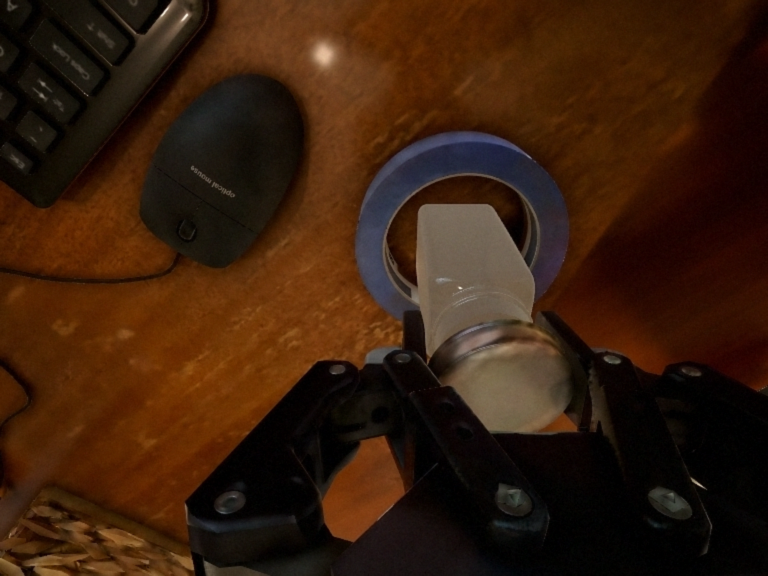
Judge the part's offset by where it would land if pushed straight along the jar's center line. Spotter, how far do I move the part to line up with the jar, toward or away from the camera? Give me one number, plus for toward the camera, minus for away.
-5 mm
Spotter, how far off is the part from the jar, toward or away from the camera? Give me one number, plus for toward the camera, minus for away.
+5 mm
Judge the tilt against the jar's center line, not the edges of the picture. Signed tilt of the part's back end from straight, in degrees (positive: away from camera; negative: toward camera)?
+4°
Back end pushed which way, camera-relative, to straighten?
Toward the camera.
